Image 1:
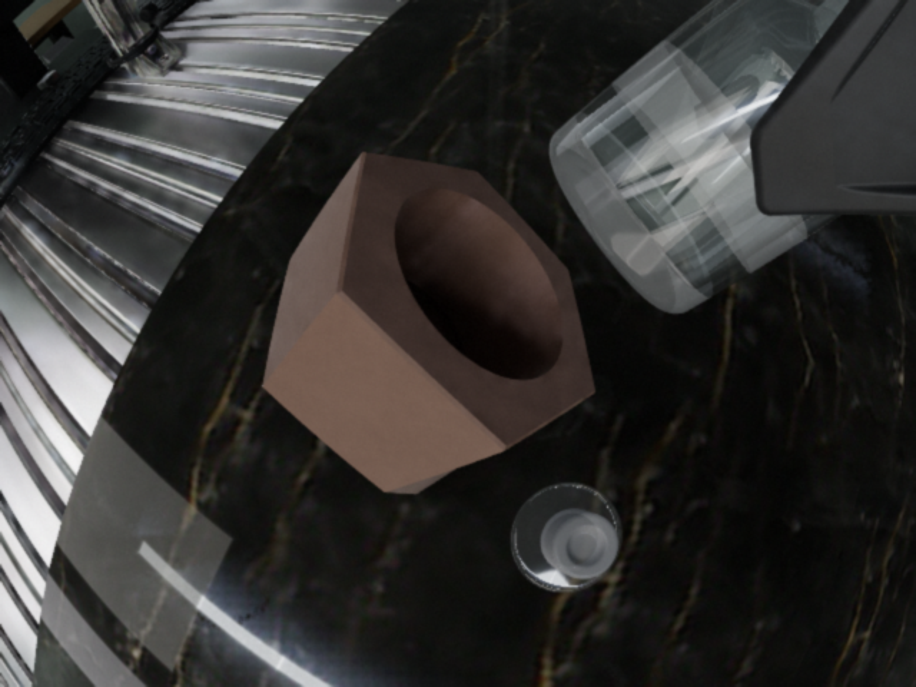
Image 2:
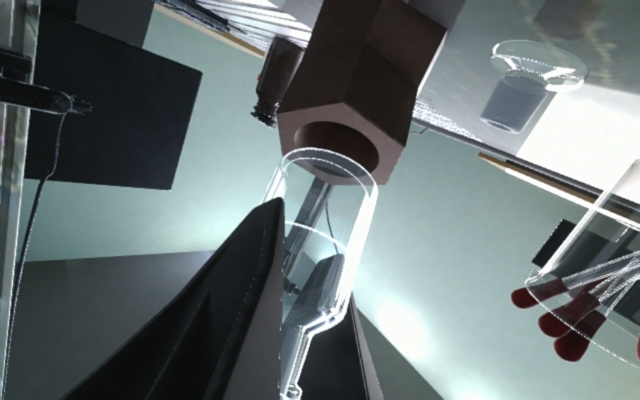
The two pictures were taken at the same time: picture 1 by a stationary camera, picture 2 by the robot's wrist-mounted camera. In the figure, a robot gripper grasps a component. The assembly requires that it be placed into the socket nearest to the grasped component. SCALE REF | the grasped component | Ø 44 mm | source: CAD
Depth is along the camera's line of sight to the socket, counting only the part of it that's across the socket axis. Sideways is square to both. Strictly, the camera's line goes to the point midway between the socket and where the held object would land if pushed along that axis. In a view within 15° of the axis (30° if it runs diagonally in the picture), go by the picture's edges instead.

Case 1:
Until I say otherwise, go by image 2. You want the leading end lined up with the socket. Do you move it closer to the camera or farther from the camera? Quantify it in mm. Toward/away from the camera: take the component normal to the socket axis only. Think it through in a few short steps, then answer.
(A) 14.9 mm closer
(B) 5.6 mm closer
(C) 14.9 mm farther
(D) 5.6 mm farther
Image 2: leading end at x=329, y=177, socket at x=335, y=152
Image 1: leading end at x=617, y=224, socket at x=489, y=275
Let g be the gap along the axis, d the offset away from image 2's camera, and s the offset to the right in image 2
s ≈ 1.0 mm
In image 2 it looks 11.1 mm out along the axis: 0.82 g + 0.57 d = 11.1
In image 1 it looks 27.2 mm out along the axis: 0.85 g - 0.48 d - 0.23 s = 27.2
Solving: g = 23.9 mm, d = -14.9 mm
Answer: C

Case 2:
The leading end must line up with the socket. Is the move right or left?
Left

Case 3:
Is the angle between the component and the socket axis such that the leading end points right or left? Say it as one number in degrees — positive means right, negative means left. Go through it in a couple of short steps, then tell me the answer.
Leading end at x=329, y=177
50 mm back along its center line: x=287, y=290
If it were straight, that would be at x=290, y=291
The difference has a component of 2.9 px left
At about 2.76 px/mm, that's 2.9 / 2.76 = 1.1 mm
Its rear end leans asin(1.1 / 50) = 1° that way, so its leading end points right
Answer: 1

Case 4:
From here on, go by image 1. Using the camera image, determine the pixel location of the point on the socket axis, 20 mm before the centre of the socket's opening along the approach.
x=564, y=219

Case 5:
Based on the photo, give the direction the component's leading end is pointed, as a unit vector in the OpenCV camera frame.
[-0.62, 0.44, 0.65]

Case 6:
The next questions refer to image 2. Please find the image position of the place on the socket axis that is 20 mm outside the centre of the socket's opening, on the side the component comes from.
x=324, y=185

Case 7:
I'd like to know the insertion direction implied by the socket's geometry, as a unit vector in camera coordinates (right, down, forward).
[0.29, -0.86, 0.42]

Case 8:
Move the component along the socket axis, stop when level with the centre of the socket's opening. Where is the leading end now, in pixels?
x=343, y=135

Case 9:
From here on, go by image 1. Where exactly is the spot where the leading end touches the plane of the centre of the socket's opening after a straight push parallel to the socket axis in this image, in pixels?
x=533, y=282
